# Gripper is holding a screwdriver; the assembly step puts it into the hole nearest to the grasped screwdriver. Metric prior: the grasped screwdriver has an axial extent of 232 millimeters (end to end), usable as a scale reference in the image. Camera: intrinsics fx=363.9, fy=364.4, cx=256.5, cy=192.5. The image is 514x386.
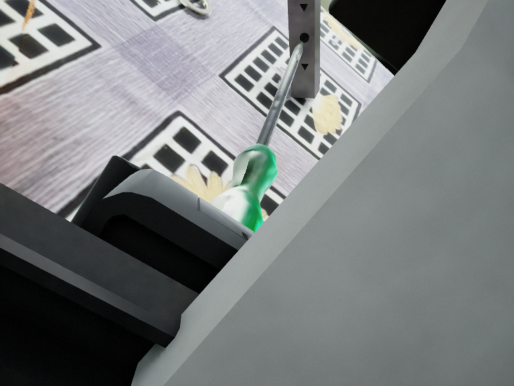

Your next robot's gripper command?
Swing the screwdriver's tail end 6° left and 3° up in the image, pivoting on its leading end. Move the screwdriver 1 mm right and 3 mm up in the image. Then slide it straight in.
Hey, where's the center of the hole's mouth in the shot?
(304, 37)
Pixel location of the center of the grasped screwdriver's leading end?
(301, 42)
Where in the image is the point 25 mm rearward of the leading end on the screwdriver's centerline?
(295, 55)
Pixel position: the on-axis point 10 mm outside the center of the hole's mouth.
(301, 41)
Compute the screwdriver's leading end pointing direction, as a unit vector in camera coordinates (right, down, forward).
[0.24, -0.65, 0.72]
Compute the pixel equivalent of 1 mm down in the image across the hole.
1.4
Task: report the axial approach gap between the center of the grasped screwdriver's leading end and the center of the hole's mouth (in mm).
4
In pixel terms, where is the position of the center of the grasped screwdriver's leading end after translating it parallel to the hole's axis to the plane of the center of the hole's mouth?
(302, 41)
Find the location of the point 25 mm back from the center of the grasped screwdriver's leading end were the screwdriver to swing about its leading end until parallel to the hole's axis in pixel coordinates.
(292, 53)
